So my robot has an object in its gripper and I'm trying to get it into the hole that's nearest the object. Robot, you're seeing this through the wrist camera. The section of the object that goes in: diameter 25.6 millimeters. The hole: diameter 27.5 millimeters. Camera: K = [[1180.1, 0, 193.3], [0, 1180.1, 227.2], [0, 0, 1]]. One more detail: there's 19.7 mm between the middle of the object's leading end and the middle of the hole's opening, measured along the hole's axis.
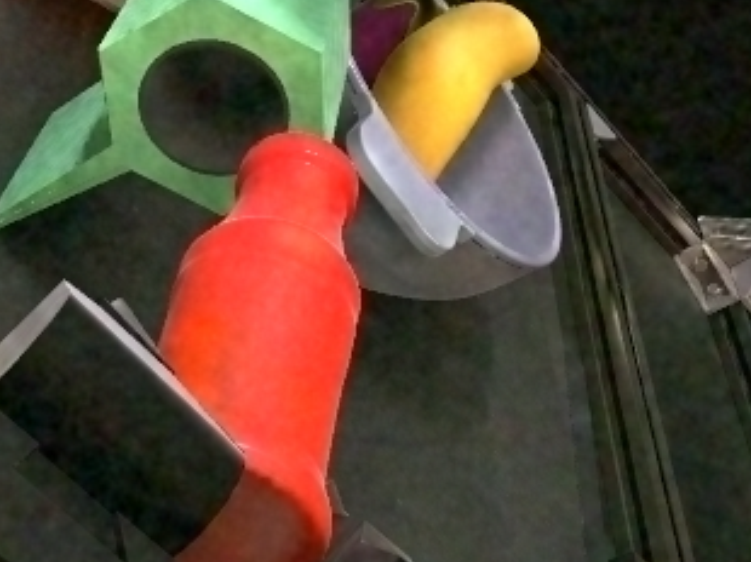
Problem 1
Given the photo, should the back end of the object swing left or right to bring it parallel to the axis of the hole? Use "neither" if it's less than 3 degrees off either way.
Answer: neither
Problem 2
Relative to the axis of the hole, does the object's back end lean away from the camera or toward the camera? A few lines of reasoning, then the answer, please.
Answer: If it were straight, the object would be seen about 32° from end-on
It's seen about 38° from end-on
Its back end leans 38 - 32 = 6° away from the camera, so its leading end points toward the camera
So: away
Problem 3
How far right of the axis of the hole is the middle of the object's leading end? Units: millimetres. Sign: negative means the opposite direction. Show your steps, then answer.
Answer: Leading end at (299, 178), hole at (213, 110)
Gap along the axis ≈ 19.7 mm
Pushed straight in, it lands at (312, 124)
Its miss has a component of 99.2 px right
Scale that way ≈ 5.23 px/mm
Offset = 99.2 / 5.23 = 19.0 mm
So: +19.0
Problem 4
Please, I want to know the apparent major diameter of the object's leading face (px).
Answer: 120
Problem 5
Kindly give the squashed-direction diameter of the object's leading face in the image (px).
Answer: 94
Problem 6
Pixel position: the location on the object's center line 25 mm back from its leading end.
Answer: (274, 270)
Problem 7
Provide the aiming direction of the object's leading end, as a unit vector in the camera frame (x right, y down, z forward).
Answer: [0.23, -0.63, 0.74]
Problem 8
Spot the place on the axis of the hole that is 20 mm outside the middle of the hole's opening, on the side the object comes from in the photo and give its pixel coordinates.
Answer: (192, 163)
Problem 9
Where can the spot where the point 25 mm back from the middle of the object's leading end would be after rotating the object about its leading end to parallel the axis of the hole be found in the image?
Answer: (279, 260)
